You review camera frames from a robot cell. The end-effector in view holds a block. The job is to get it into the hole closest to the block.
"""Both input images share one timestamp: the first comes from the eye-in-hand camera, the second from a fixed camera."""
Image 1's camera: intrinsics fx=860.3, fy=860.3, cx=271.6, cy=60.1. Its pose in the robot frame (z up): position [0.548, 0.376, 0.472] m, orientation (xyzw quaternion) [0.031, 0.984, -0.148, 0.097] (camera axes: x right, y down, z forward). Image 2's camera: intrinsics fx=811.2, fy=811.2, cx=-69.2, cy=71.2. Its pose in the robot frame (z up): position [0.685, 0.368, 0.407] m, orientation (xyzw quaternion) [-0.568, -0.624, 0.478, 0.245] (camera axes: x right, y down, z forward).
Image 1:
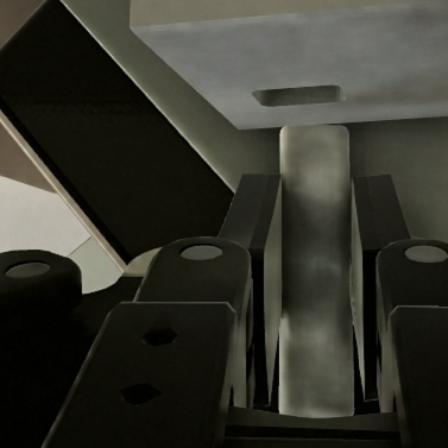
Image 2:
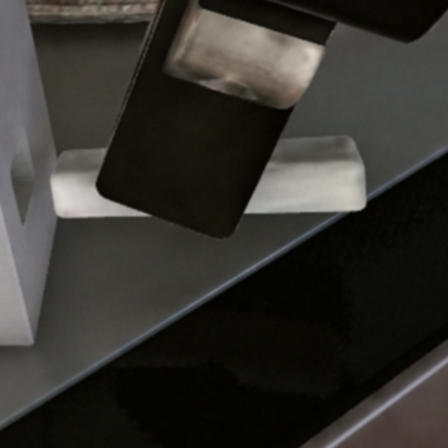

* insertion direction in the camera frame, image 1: [-0.02, -0.96, 0.29]
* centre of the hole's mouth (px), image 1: [299, 96]
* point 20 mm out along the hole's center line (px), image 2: [141, 167]
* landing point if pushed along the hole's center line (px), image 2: [28, 184]
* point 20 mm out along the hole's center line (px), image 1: [303, 211]
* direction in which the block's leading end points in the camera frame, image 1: [0.01, -0.96, 0.29]
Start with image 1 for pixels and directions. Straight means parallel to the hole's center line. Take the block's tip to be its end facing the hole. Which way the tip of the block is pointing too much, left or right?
It points too much to the right.
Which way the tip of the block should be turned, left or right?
It should be turned to the left.
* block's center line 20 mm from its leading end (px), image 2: [175, 179]
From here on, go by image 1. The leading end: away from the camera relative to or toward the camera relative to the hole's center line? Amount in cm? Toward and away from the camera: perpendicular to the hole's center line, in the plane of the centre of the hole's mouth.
0.3 cm away
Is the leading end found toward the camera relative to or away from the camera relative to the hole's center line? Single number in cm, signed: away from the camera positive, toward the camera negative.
0.3
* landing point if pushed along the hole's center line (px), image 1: [312, 100]
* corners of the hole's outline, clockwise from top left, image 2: [23, 122], [35, 176], [22, 230], [9, 171]
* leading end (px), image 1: [314, 128]
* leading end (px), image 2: [57, 183]
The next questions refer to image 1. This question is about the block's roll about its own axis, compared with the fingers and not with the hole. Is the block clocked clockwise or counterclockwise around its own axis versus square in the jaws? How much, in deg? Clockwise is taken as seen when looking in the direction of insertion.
2 deg clockwise
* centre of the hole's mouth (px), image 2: [23, 174]
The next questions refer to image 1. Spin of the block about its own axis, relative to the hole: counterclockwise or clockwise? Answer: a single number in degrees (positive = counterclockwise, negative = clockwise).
-10
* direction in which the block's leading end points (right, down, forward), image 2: [-0.93, 0.09, 0.35]
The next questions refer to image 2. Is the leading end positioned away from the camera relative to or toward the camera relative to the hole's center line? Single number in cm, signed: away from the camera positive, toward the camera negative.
0.4
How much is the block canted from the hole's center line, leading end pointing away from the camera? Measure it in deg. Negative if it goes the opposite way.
2
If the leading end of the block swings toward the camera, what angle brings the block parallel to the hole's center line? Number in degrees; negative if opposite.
2
